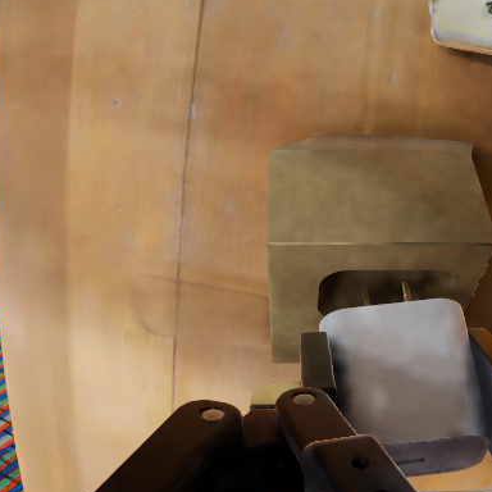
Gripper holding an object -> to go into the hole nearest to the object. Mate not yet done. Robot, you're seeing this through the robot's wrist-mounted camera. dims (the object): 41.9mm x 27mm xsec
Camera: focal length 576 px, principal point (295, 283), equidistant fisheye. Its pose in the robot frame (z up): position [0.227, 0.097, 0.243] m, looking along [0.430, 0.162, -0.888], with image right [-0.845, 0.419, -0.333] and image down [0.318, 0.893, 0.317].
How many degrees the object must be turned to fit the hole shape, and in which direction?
9.0° clockwise
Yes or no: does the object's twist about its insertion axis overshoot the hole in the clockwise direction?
No
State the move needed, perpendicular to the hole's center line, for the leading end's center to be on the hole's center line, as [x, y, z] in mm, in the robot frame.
[2.5, 4.4, -3.7]
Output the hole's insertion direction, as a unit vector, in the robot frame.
[0.00, -0.65, -0.76]
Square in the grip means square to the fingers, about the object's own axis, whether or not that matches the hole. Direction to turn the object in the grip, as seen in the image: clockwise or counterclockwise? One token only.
clockwise
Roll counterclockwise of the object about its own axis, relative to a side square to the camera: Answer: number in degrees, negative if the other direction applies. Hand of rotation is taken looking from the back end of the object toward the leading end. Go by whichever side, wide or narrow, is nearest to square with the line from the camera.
-4.1
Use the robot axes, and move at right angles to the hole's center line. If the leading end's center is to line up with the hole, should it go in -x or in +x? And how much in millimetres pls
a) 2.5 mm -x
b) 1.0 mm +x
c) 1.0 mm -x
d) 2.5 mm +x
d
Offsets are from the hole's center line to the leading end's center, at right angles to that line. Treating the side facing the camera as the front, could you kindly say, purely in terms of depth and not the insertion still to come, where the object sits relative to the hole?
In front of it
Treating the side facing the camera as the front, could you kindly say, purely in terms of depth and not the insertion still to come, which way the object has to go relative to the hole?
Toward the back
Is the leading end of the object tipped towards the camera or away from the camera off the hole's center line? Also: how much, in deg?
3.4 degrees away
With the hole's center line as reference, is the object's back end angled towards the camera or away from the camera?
Towards
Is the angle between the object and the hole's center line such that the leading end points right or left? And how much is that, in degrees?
1.2 degrees left
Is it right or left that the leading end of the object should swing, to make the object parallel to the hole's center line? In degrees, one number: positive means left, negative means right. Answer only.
-1.2
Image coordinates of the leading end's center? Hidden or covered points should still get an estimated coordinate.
(385, 286)
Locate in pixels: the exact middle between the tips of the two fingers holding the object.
(390, 359)
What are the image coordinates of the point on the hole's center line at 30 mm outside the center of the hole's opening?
(395, 380)
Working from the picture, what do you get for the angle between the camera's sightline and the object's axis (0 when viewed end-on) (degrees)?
52.6
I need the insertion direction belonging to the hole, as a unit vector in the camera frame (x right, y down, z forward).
[-0.02, -0.82, 0.57]
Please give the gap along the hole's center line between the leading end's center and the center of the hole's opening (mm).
0.4
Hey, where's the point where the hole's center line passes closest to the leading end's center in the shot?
(385, 297)
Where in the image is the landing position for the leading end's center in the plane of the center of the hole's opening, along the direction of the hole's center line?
(384, 285)
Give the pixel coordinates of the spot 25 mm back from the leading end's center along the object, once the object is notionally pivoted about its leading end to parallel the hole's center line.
(393, 357)
